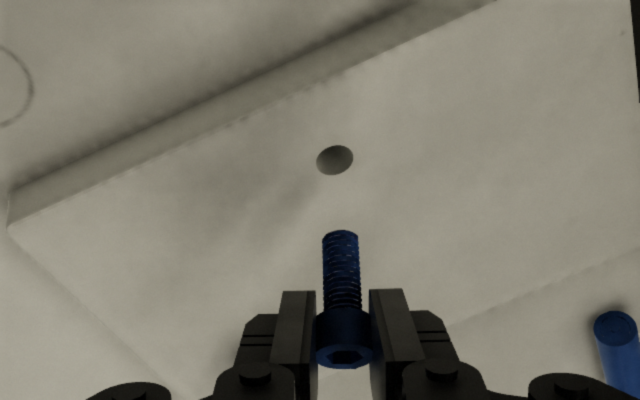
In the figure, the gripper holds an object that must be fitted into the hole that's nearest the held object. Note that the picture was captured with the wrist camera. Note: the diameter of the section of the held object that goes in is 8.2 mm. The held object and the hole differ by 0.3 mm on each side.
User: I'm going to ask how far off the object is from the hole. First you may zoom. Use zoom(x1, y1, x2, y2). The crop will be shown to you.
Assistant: zoom(230, 80, 490, 340)
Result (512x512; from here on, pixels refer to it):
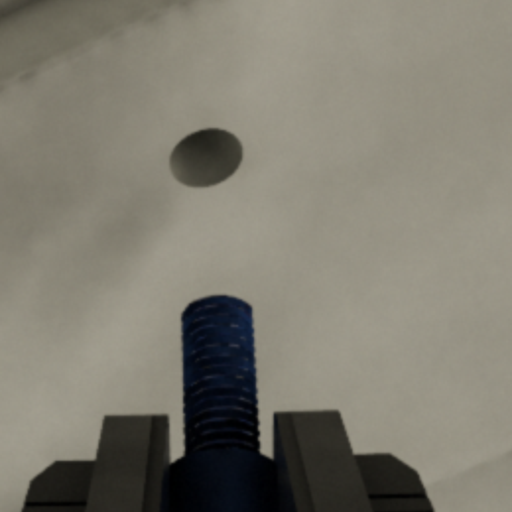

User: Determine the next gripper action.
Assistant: Swing the object's tail end 14 deg right and 9 deg to the near side, pivoting on its leading end. Move the object 5 mm right and 4 mm to the near side. Then slide it straight in.
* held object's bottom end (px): (216, 311)
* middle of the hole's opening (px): (206, 159)
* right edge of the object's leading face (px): (252, 307)
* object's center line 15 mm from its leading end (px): (220, 429)
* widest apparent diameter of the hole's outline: 73 px
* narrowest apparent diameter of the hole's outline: 54 px
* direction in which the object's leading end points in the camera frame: [-0.01, -0.81, 0.58]
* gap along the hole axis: 21 mm
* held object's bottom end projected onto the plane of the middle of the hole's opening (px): (177, 195)
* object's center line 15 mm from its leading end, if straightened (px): (249, 410)
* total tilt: 17 deg
